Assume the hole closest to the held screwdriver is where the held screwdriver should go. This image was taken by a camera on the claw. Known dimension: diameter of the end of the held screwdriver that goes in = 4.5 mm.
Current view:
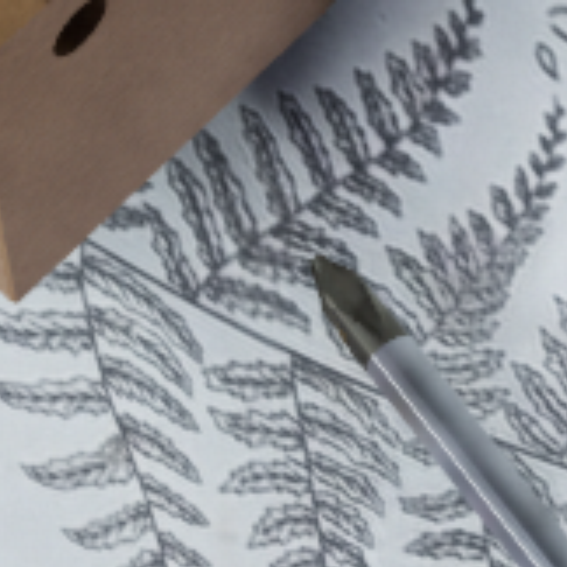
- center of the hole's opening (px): [80, 27]
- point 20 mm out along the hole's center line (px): [286, 224]

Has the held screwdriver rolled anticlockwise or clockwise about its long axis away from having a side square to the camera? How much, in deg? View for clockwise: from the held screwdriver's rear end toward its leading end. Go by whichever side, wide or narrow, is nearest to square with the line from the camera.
Hard to tell from this view: somewhere between 34 degrees clockwise and 5 degrees clockwise. I'd look again from closer, or from another side.
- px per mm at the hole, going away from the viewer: 4.7

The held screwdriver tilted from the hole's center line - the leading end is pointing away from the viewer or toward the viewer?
away

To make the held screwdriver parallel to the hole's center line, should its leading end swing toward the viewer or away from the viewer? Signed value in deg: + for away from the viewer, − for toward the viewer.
-17
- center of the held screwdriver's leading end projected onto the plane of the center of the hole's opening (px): [77, 33]

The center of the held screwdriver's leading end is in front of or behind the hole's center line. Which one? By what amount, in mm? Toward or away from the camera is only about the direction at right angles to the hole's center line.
0 mm

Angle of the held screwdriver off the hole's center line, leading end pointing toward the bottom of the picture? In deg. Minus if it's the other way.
-8

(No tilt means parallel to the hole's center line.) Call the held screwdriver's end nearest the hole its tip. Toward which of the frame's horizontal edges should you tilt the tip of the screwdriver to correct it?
Toward the bottom edge
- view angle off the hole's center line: 72 degrees
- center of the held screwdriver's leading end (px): [314, 259]
